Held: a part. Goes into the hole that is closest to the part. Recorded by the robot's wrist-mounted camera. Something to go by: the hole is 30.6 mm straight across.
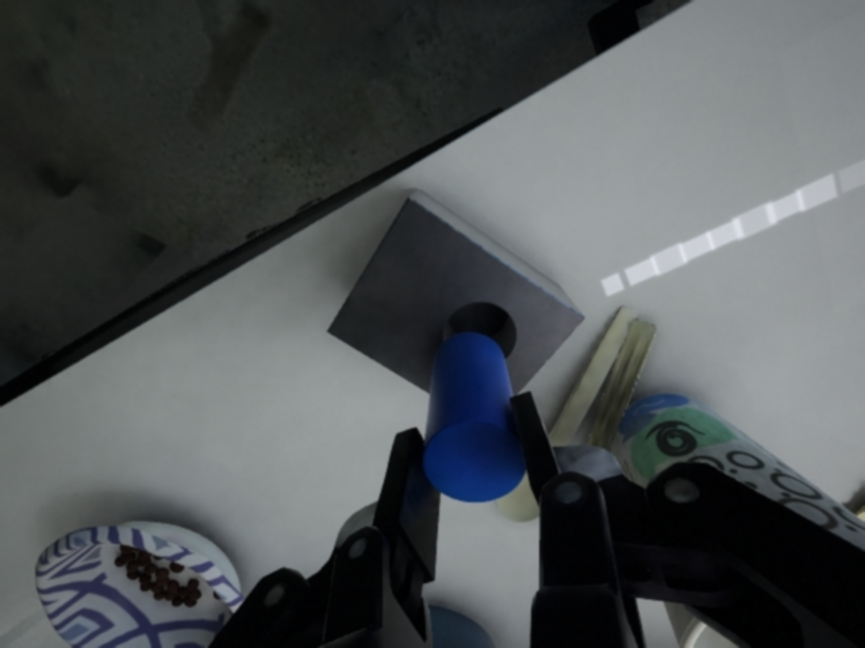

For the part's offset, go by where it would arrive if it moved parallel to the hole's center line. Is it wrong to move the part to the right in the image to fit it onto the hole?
No
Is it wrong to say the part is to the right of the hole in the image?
Yes
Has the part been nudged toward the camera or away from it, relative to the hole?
Away from it
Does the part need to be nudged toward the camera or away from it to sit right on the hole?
Toward it
